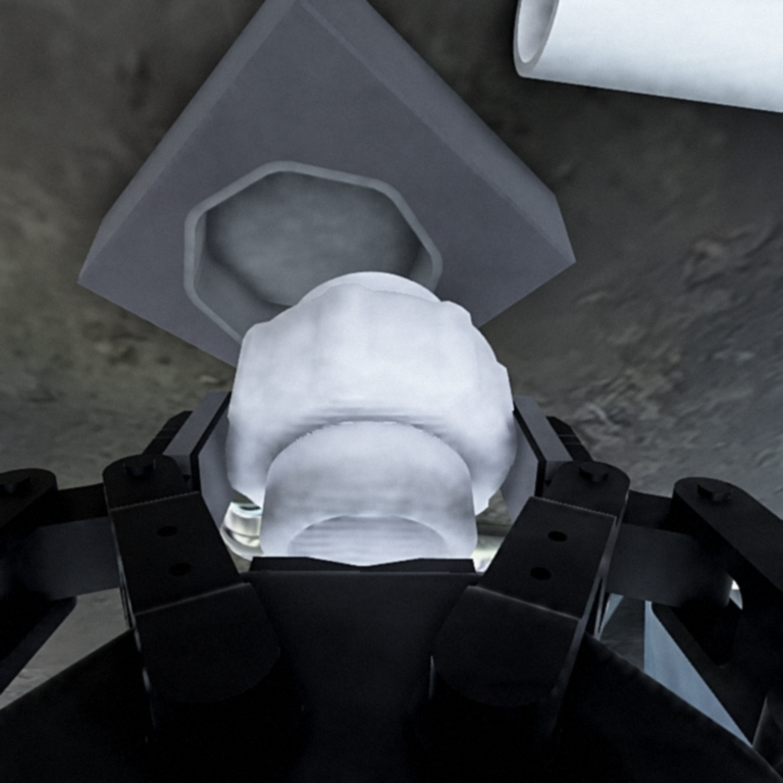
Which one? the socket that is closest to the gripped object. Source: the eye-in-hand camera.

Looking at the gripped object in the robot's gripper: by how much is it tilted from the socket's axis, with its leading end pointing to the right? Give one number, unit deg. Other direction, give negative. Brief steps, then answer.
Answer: Leading end at [371, 331]
50 mm back along its center line: [369, 492]
If it were straight, that would be at [371, 498]
The difference has a component of 3.3 px to the left
At about 4.7 px/mm, that's 3.3 / 4.7 = 0.7 mm
Its back end leans asin(0.7 / 50) = 1° that way, so its leading end points to the right
=> 1
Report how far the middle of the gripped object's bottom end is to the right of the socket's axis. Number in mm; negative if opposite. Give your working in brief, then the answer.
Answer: Leading end at [371, 331], socket at [312, 278]
Gap along the axis ≈ 22.9 mm
Pushed straight in, it lands at [370, 274]
Its miss has a component of 58.4 px to the right
Scale that way ≈ 3.51 px/mm
Offset = 58.4 / 3.51 = 16.6 mm
=> 16.6
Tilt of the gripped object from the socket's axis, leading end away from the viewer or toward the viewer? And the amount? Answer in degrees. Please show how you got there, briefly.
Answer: If it were straight, the gripped object would be seen about 45° from end-on
It's seen about 43° from end-on
Its back end leans 45 - 43 = 2° toward the viewer, so its leading end points away from the viewer
=> 2° away
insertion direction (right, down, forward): [-0.02, -0.77, 0.63]
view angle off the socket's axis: 41°
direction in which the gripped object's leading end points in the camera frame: [-0.01, -0.74, 0.67]
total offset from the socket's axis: 16.8 mm
